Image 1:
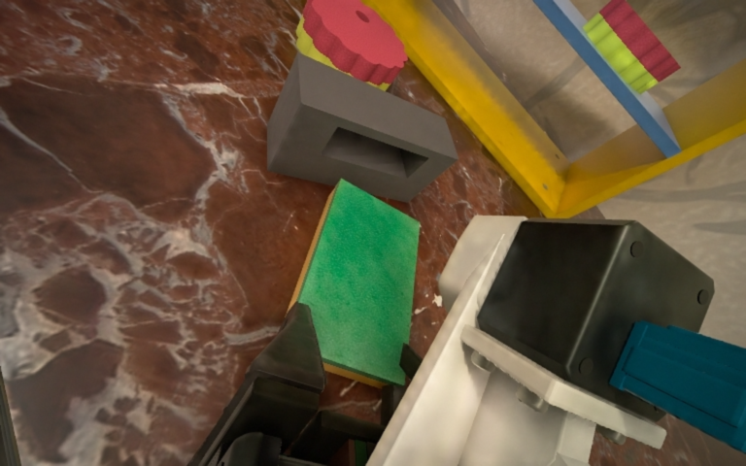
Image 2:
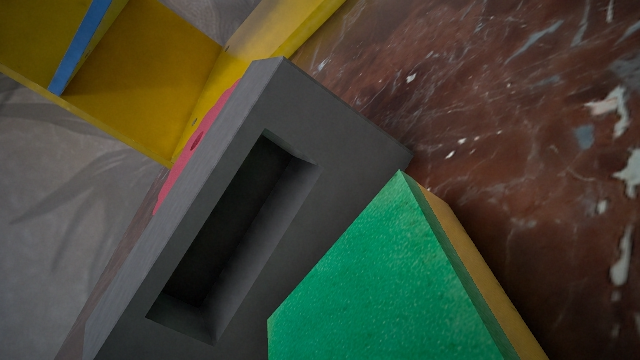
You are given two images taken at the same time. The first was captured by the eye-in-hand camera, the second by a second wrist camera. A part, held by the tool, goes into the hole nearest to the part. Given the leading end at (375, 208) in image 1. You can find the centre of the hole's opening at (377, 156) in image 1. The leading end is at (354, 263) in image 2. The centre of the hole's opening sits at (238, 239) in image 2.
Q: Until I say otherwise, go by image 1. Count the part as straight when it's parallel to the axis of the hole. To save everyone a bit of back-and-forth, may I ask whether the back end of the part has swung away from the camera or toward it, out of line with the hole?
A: Toward
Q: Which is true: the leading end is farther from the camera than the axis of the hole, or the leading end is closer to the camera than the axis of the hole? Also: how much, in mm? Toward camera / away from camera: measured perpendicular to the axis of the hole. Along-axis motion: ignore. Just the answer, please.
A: 32.7 mm farther
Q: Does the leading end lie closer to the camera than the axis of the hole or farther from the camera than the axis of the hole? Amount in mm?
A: 32.7 mm farther
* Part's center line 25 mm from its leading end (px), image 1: (369, 234)
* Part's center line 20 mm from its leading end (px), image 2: (366, 303)
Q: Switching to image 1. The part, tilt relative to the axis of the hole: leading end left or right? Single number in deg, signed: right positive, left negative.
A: 16
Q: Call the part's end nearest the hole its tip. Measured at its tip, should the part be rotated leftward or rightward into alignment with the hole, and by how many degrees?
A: Leftward, 16°
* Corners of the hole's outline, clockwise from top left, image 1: (337, 126), (429, 157), (407, 178), (319, 154)
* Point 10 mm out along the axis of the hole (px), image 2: (245, 247)
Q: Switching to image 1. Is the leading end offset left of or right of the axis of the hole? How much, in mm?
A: 8.4 mm left
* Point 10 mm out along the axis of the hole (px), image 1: (379, 168)
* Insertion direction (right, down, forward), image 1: [-0.15, -0.89, 0.44]
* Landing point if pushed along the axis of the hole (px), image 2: (329, 244)
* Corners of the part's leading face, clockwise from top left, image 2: (398, 168), (448, 202), (316, 343), (267, 319)
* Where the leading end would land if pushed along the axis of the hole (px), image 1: (370, 185)
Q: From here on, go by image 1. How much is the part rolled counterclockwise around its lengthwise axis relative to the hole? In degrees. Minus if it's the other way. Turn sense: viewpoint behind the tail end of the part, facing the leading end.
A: 1
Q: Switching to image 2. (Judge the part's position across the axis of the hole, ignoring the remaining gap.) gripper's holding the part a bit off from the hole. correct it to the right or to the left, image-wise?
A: to the left
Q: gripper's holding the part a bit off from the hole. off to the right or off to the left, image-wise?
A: to the right
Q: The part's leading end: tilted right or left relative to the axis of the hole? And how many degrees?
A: 13° right
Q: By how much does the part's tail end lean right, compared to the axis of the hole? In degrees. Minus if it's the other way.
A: -13
